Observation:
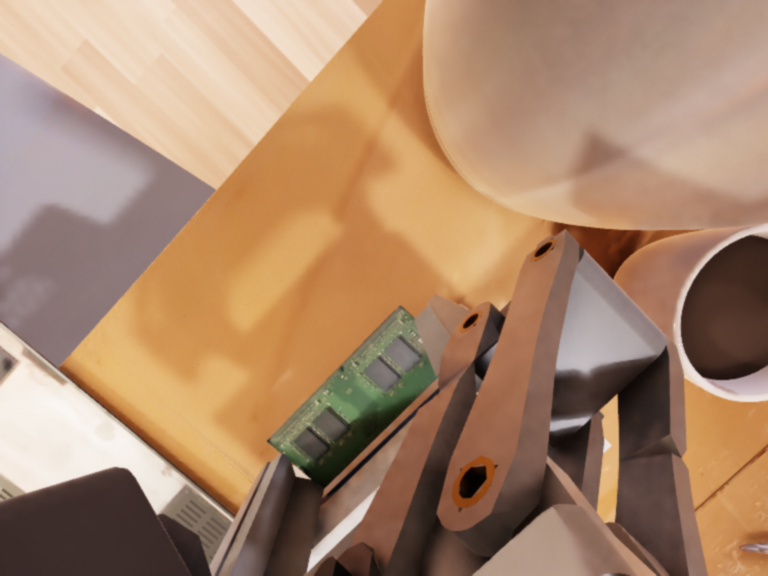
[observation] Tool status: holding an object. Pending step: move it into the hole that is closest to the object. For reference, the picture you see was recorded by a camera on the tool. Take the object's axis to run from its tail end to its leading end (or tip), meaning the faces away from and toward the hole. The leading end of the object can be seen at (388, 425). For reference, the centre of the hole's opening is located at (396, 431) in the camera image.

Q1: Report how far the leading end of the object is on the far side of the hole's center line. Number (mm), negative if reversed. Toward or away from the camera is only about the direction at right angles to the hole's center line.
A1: 2
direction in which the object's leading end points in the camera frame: [0.72, 0.69, 0.12]
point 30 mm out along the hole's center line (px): (336, 376)
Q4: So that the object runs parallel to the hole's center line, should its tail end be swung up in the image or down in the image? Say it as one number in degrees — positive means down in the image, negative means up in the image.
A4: -0.7
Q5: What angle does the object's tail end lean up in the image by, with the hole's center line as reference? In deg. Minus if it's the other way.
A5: -0.7
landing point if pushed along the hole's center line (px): (394, 430)
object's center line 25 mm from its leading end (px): (339, 380)
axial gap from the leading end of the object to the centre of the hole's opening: 3 mm
